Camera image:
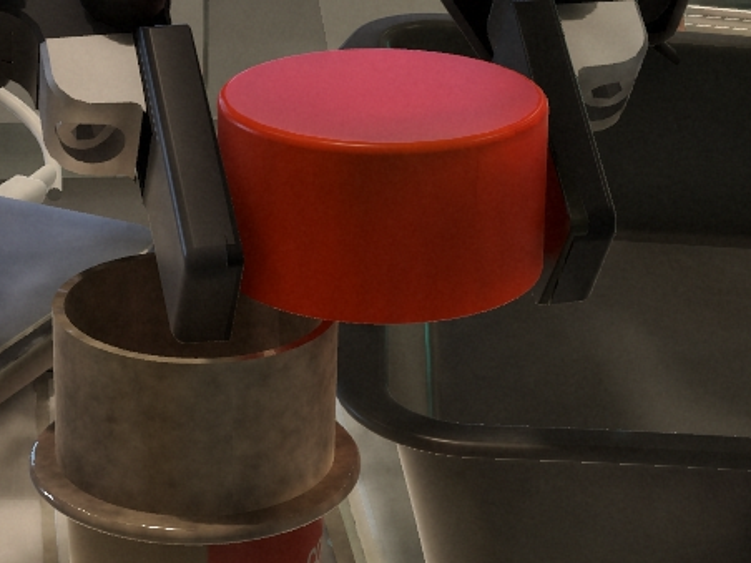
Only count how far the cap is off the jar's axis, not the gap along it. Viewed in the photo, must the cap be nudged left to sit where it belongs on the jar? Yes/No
Yes
